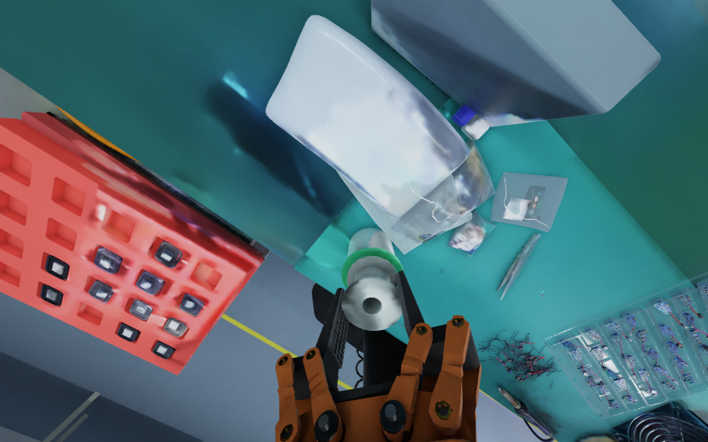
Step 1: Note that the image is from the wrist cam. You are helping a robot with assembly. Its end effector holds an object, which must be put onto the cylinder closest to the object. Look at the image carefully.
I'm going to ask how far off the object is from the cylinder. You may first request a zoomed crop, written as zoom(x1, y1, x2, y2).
zoom(280, 210, 420, 350)
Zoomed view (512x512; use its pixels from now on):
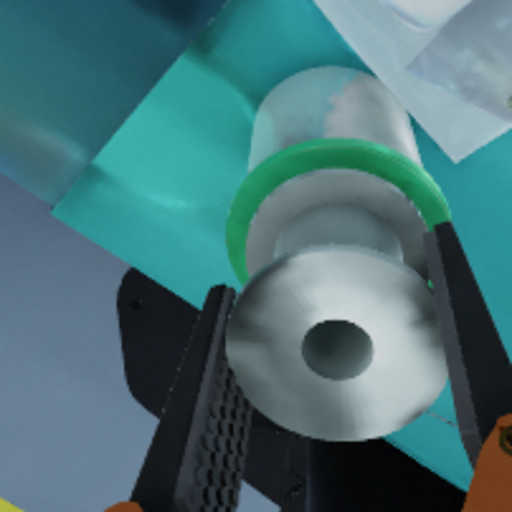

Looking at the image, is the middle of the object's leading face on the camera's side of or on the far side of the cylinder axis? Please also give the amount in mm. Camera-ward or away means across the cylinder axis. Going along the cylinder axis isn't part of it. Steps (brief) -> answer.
Leading end at (338, 251), cylinder at (338, 244)
Gap along the axis ≈ 10.0 mm
Pushed straight on, it lands at (337, 229)
Its miss has a component of 15.4 px towards the camera
Scale that way ≈ 2.92 px/mm
Offset = 15.4 / 2.92 = 5.3 mm
So: 5.3 mm to the camera's side

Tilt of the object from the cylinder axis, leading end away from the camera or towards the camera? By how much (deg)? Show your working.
Leading end at (338, 251)
30 mm back along its center line: (337, 322)
If it were straight, that would be at (340, 332)
The difference has a component of 9.9 px towards the camera
At about 3.37 px/mm, that's 9.9 / 3.37 = 2.9 mm
Its back end leans asin(2.9 / 30) = 6° that way, so its leading end points away from the camera
So: 6 degrees away

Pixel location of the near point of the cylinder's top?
(336, 144)

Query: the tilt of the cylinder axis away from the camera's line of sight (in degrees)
37

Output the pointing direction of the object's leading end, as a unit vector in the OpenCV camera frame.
[0.09, -0.28, 0.96]
